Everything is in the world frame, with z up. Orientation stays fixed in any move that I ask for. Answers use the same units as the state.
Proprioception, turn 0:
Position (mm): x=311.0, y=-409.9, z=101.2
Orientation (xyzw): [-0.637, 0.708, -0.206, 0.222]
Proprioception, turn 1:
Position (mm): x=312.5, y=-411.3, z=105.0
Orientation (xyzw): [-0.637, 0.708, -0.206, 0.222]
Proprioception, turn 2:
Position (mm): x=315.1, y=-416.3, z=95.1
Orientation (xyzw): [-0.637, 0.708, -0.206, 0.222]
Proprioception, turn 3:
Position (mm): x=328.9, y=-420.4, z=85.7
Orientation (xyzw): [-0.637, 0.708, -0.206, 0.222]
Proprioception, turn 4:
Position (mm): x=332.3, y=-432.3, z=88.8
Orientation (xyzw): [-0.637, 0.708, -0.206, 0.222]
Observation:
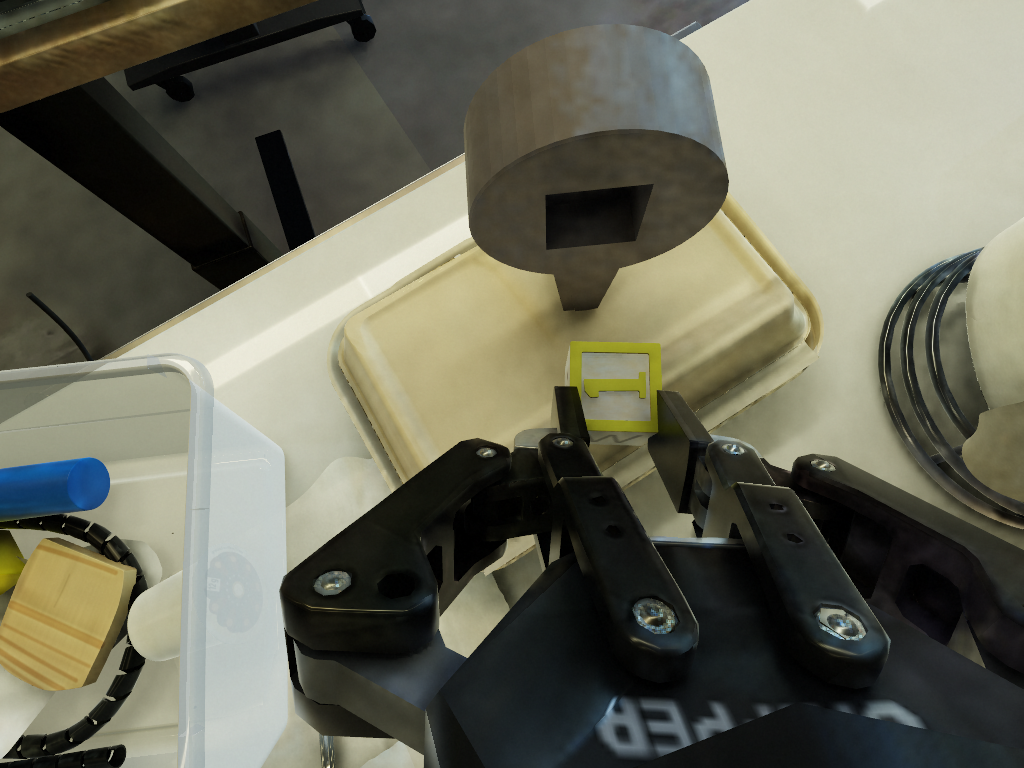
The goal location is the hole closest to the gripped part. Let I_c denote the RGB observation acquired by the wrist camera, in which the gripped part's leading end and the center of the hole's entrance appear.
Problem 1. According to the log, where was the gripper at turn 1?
x=312.5, y=-411.3, z=105.0
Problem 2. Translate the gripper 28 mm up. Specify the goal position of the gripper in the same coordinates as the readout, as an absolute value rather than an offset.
x=332.3, y=-432.3, z=116.8
